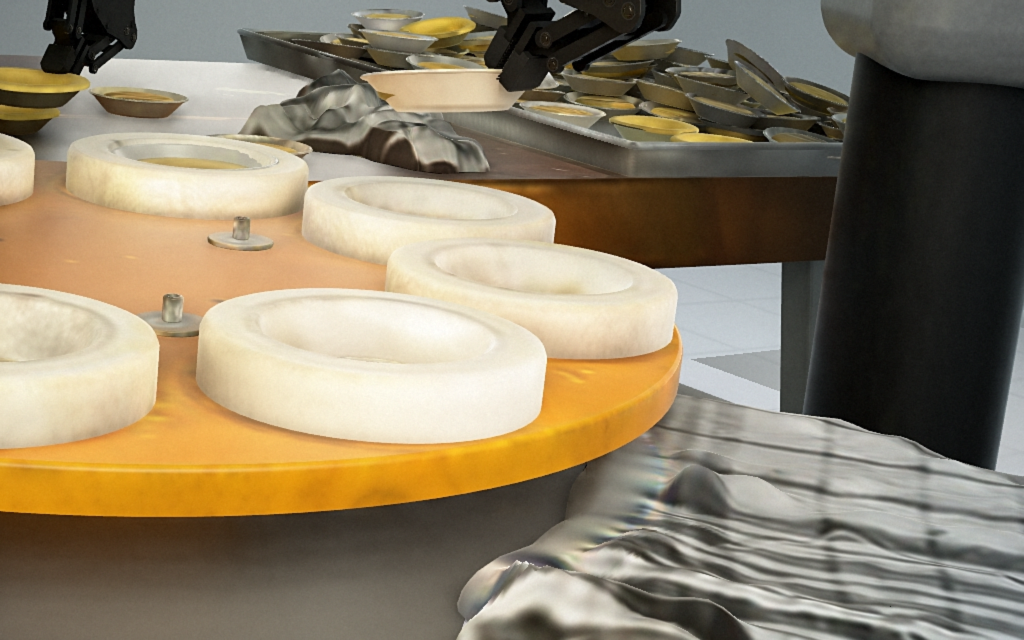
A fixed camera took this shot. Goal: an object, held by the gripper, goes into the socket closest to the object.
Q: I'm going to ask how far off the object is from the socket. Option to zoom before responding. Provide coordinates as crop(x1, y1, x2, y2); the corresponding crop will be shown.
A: crop(210, 10, 560, 360)
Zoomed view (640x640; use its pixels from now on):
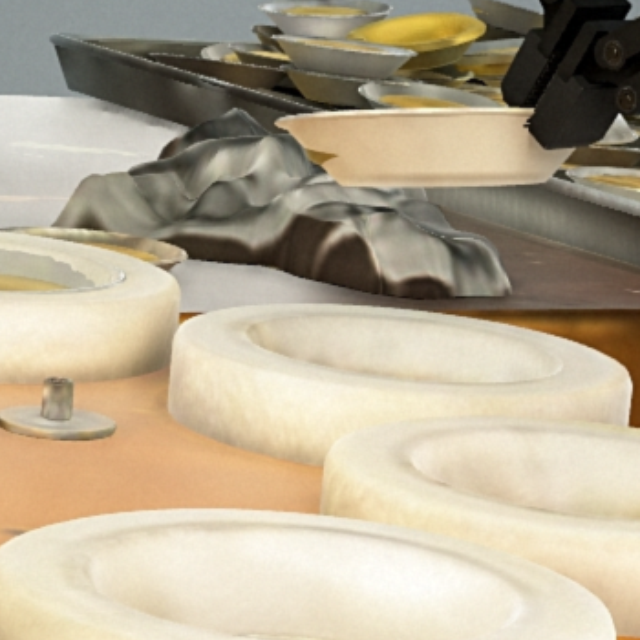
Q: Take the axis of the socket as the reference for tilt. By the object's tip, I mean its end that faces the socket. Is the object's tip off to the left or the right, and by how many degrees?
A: The right, 7°
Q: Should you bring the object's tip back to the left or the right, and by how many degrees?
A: The left, 7°
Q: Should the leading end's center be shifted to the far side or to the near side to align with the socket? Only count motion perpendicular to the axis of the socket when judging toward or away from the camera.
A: near side
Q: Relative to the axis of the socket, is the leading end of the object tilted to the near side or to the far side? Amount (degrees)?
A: 9 degrees to the near side
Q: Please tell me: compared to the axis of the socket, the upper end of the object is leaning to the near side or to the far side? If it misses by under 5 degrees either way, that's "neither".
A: far side
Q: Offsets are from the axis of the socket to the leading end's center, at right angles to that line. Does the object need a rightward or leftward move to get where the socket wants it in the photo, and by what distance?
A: Leftward, 4.8 mm
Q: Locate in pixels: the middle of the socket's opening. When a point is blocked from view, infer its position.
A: [404, 350]
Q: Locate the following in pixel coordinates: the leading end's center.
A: [443, 183]
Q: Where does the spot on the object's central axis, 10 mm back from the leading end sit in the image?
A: [442, 139]
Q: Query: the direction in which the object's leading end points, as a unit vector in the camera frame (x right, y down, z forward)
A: [0.02, 1.00, 0.08]
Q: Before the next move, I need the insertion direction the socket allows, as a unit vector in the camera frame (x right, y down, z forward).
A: [-0.11, 0.97, 0.23]
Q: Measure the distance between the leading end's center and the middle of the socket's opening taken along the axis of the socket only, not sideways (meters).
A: 0.0375
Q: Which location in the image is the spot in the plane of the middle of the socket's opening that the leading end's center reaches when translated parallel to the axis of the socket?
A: [426, 346]
